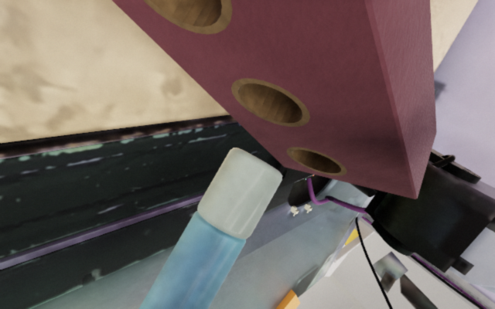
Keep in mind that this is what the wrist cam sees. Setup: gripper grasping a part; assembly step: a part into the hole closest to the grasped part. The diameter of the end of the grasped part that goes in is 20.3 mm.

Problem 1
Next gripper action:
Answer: Tilt the part's tail end 5° right and 10° to the near side, pivoting on its leading end. Shift the part 4.4 mm left and 5.8 mm to the near side. Then guide it straight in.

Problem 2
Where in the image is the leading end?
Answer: (258, 160)

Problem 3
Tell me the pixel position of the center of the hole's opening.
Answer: (269, 104)

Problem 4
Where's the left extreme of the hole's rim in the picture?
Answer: (237, 90)

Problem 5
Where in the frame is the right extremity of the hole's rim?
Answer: (301, 119)

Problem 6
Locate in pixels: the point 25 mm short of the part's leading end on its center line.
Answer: (221, 224)

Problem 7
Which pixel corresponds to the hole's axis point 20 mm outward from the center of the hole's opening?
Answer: (245, 157)

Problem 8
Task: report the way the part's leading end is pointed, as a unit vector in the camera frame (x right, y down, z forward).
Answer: [0.50, -0.86, 0.06]

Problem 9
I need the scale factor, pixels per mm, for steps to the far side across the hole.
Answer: 1.3

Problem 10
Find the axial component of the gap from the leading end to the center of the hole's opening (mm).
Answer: 17.7

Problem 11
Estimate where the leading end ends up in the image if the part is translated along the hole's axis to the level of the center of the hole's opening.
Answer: (278, 116)

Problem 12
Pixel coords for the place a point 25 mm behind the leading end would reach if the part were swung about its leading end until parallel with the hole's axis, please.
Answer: (227, 229)

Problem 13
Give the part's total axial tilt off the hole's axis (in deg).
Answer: 12
